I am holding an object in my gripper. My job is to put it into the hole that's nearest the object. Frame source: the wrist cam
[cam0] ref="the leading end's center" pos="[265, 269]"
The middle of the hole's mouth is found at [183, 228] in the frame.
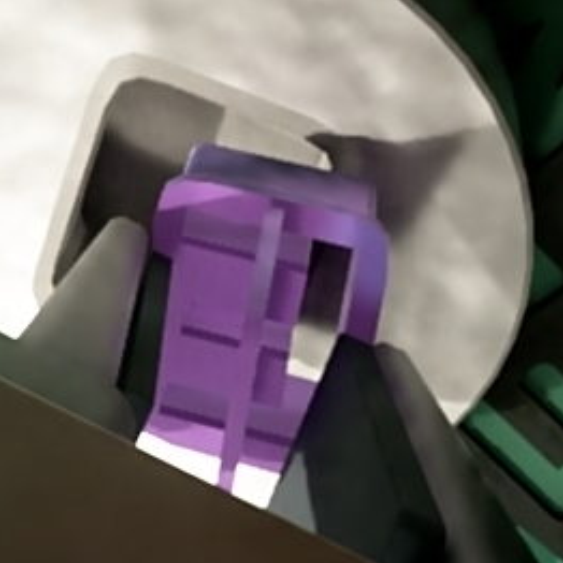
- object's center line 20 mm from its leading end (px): [242, 387]
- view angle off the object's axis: 30 deg
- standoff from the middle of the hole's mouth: 0.35 cm
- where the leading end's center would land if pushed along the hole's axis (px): [269, 249]
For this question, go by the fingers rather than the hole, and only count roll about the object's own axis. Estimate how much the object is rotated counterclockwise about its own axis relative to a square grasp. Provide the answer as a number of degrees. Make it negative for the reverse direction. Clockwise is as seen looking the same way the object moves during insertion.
14
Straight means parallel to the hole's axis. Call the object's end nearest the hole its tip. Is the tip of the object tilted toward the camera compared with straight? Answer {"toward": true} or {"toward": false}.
{"toward": false}
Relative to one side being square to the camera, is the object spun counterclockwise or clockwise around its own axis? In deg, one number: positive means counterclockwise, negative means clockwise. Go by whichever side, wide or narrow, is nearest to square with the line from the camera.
1
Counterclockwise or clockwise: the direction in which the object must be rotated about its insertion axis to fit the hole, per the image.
clockwise
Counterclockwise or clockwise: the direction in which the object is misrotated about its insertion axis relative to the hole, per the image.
counterclockwise
